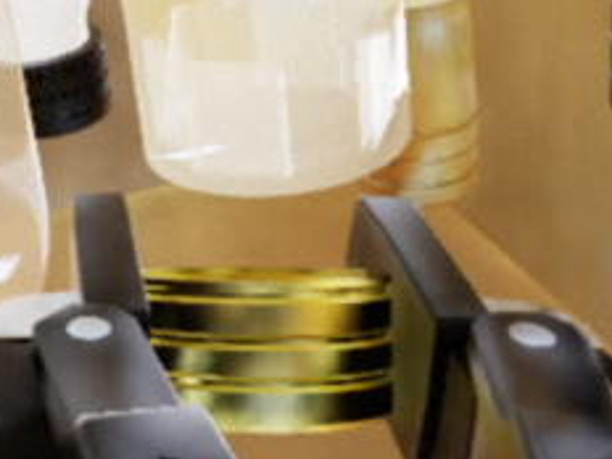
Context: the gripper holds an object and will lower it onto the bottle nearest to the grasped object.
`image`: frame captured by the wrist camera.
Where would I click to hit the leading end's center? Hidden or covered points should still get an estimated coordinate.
(253, 272)

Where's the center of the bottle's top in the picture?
(274, 135)

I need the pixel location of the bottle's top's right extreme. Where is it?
(411, 121)

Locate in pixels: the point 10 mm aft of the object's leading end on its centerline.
(254, 350)

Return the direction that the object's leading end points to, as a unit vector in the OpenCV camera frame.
[0.00, -1.00, 0.05]

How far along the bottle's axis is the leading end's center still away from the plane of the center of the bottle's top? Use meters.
0.019 m

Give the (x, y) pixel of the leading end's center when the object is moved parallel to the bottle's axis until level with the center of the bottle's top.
(238, 140)

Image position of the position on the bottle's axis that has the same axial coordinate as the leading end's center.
(287, 267)

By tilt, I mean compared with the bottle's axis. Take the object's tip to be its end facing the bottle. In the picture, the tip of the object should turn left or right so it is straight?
left

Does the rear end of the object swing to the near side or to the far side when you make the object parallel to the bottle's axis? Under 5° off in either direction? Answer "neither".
Far side

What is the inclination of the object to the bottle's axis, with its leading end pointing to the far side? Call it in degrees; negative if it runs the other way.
28

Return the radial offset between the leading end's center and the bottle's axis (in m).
0.004 m
